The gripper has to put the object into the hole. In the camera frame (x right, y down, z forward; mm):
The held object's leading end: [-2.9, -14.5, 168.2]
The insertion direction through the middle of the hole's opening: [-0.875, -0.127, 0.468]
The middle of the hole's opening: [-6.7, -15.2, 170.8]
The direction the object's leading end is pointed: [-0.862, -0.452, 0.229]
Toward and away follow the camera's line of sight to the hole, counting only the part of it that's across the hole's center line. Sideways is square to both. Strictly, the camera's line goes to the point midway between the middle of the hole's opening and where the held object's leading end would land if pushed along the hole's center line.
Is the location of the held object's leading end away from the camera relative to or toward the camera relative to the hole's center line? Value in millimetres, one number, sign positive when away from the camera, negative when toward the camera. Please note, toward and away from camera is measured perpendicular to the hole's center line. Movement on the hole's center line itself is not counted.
-0.5
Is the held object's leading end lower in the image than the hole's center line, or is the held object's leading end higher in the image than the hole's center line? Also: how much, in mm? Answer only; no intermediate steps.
0.1 mm lower
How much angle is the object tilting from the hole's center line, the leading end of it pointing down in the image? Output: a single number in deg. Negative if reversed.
-20.1
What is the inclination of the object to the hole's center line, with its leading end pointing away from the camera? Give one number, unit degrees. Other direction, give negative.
-12.0
